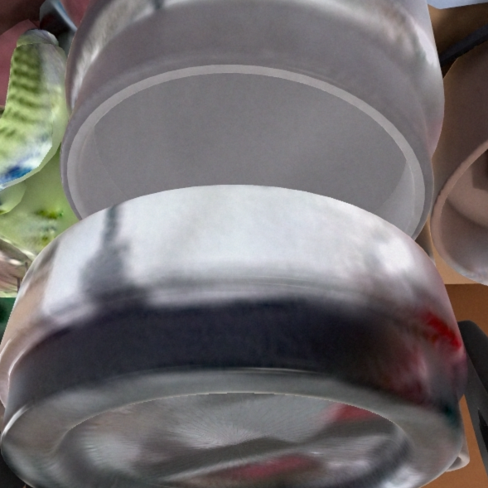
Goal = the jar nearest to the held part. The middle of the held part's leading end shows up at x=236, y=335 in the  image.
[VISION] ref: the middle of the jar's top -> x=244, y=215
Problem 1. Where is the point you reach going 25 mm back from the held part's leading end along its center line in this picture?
x=236, y=455
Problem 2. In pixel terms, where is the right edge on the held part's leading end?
x=431, y=340
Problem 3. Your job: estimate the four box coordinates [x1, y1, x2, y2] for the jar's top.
[58, 58, 435, 302]
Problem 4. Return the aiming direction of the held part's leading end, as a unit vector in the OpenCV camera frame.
[-0.03, -0.77, 0.64]
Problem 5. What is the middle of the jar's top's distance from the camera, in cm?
11.4 cm
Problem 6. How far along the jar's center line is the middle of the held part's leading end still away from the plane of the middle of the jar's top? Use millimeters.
25.8 mm
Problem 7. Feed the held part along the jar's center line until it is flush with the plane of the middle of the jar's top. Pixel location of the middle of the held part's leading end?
x=245, y=236
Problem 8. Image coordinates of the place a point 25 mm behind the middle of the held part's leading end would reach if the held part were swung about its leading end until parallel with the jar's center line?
x=224, y=460
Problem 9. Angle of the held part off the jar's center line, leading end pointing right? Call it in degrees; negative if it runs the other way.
-5
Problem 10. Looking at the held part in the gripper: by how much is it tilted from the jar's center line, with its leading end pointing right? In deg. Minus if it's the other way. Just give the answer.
-5
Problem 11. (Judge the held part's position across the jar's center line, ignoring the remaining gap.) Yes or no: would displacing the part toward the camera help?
Yes
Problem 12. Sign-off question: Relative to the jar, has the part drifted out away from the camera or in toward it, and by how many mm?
Out away from the camera, 8.0 mm
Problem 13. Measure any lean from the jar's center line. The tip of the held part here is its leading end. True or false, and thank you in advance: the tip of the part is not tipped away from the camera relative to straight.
False
